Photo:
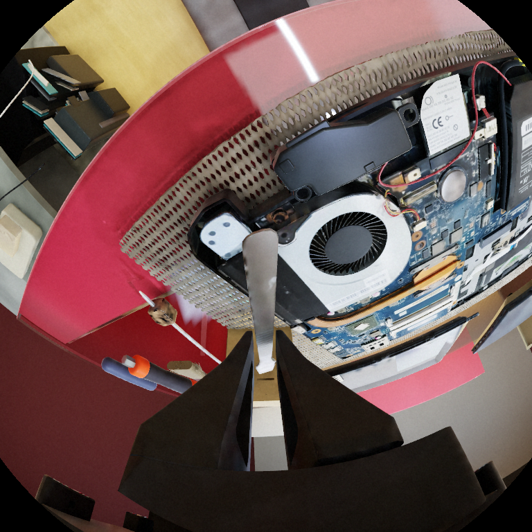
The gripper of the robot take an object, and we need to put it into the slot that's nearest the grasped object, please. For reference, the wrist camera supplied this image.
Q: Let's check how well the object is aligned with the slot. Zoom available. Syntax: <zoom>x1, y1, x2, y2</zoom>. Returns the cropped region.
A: <zoom>220, 330, 320, 430</zoom>
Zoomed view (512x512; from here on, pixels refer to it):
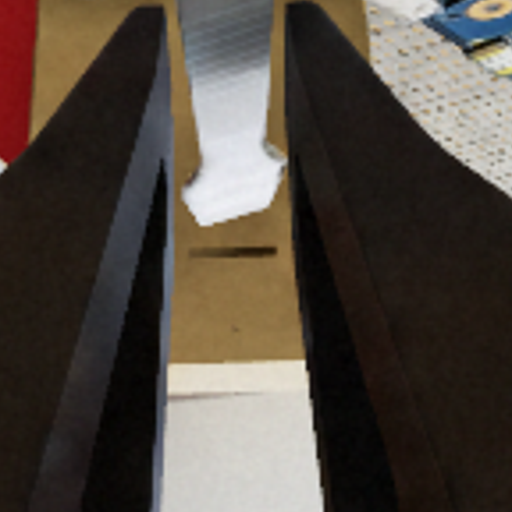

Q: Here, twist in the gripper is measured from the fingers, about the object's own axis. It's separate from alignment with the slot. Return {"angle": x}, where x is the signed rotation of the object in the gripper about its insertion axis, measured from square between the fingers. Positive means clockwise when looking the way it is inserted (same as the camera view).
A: {"angle": -18}

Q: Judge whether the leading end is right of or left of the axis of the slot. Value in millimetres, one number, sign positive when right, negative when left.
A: +1

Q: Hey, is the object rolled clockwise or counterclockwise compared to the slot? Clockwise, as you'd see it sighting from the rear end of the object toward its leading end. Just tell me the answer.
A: Counterclockwise

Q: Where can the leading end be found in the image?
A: [235, 215]

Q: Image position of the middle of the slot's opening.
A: [232, 252]

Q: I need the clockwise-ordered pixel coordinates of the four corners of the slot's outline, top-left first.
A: [188, 248], [276, 246], [276, 255], [188, 258]

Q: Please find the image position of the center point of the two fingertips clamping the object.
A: [226, 50]

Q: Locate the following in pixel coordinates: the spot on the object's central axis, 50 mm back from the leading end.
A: [227, 73]

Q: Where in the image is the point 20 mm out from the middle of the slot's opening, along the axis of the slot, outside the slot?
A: [230, 215]

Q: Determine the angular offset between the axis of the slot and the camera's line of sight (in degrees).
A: 15°

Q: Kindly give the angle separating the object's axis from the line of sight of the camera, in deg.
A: 17°

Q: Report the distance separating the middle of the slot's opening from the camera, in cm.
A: 18.5 cm

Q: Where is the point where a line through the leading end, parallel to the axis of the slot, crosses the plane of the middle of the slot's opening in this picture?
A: [236, 251]
